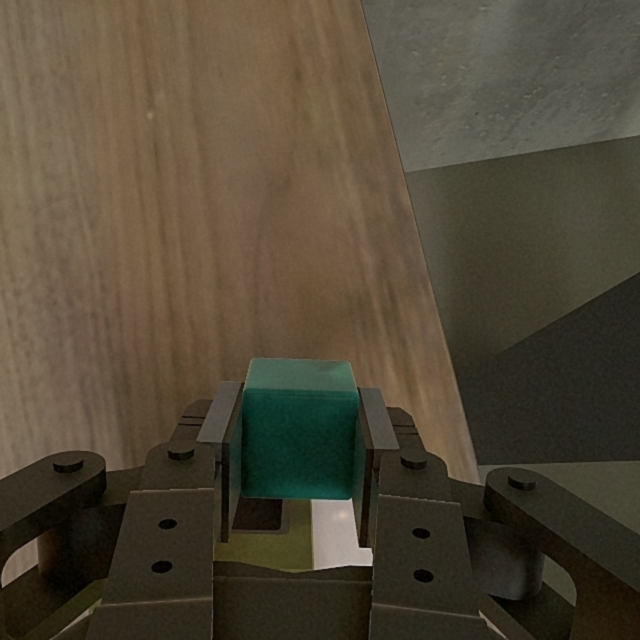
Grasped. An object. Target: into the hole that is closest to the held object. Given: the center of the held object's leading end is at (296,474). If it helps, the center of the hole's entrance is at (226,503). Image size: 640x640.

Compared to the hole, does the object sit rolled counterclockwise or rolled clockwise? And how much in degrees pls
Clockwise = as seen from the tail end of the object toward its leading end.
Counterclockwise, 1°
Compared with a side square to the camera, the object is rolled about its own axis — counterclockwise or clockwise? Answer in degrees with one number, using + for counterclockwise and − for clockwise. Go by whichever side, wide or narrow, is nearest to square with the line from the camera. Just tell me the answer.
+1
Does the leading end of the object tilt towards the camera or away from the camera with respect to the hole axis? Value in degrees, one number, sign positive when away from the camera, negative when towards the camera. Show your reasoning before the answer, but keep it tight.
Leading end at (296,474)
20 mm back along its center line: (300,400)
If it were straight, that would be at (299,397)
The difference has a component of 2.3 px towards the camera
At about 1.07 px/mm, that's 2.3 / 1.07 = 2.1 mm
Its tail end leans asin(2.1 / 20) = 6° that way, so its leading end points away from the camera
Answer: +6
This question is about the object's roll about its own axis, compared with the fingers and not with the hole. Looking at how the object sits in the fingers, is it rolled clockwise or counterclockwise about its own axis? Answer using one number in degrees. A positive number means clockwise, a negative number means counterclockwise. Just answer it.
-1
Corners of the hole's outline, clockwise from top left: (180,481), (283,483), (280,530), (157,527)
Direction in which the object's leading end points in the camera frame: [-0.05, 0.97, 0.24]
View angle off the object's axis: 62°
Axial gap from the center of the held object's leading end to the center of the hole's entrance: 7.3 mm
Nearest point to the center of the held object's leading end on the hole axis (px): (226,475)
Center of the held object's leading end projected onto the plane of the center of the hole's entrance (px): (295,502)
